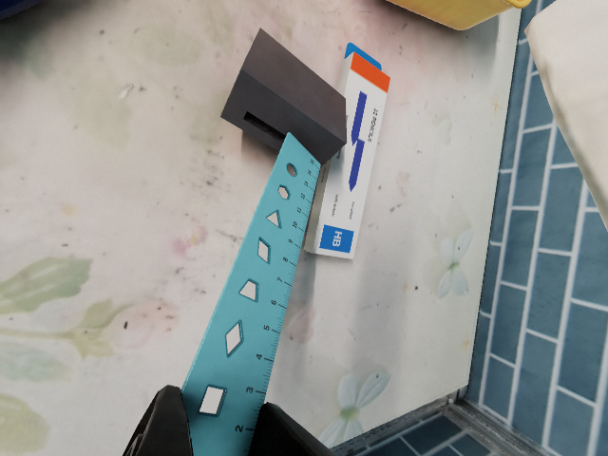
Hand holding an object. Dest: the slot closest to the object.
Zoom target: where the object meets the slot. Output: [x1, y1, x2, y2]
[150, 60, 420, 330]
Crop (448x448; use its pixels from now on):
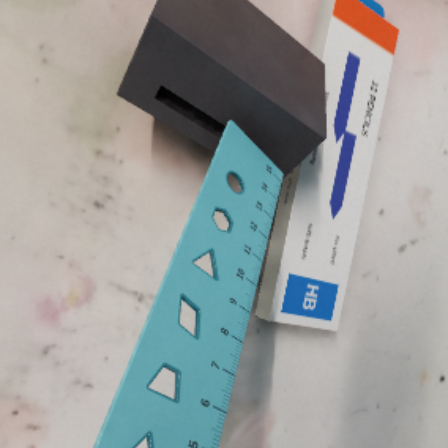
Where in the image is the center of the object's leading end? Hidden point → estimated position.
(257, 148)
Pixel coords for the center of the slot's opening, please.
(198, 117)
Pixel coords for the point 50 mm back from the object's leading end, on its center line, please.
(225, 248)
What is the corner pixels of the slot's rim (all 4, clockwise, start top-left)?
(160, 85), (240, 135), (231, 145), (154, 97)
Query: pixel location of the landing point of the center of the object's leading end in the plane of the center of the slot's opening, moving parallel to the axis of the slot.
(259, 130)
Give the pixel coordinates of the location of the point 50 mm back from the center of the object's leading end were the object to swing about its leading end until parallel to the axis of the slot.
(244, 256)
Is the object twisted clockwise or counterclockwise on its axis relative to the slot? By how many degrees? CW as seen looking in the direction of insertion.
clockwise, 11°
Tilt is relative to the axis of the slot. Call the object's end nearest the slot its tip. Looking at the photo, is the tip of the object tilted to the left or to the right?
To the right.
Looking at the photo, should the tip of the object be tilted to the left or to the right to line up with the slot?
To the left.
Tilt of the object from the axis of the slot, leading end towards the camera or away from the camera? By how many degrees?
away, 2°
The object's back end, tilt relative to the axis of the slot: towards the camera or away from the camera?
towards
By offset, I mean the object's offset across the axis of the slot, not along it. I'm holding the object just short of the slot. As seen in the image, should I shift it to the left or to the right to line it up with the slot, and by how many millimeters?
To the left, 23.8 mm
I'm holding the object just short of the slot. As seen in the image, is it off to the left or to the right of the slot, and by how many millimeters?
To the right, 23.8 mm
